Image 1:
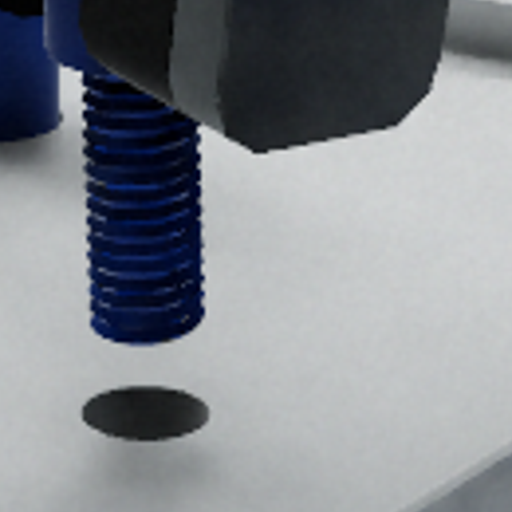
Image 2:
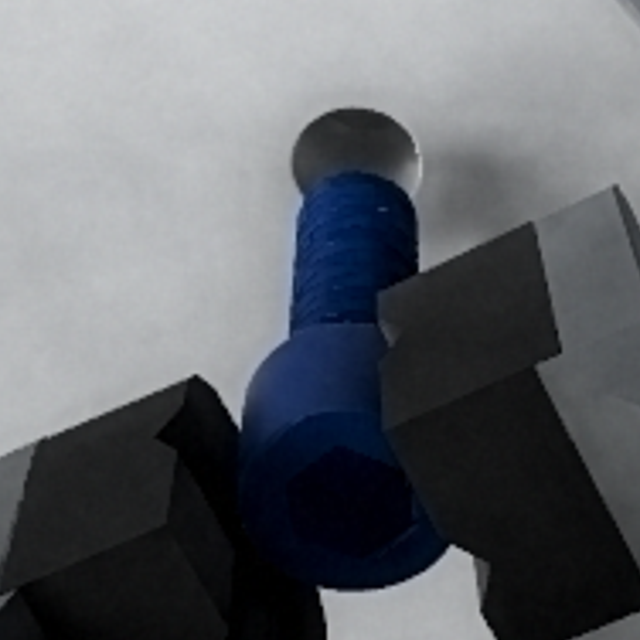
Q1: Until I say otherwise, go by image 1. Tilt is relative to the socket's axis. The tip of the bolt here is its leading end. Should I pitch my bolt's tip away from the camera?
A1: No.
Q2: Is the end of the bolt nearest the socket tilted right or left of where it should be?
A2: right
